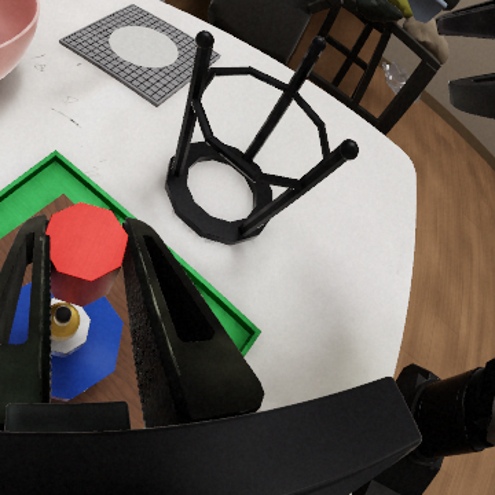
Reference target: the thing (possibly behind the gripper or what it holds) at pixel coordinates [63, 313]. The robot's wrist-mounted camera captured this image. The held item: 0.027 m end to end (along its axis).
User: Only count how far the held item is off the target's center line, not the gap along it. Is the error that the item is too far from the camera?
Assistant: Yes
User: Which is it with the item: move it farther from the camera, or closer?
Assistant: Move it closer to the camera, 9 mm.
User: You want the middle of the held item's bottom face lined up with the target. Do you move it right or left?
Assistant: Left
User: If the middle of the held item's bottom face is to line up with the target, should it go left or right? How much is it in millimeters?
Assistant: Left, 2 mm
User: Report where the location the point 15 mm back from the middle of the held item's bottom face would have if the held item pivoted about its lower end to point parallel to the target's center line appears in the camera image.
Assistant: (82, 255)
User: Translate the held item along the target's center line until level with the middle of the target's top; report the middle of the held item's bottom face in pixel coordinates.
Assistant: (72, 295)
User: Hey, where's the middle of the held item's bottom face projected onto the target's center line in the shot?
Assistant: (68, 293)
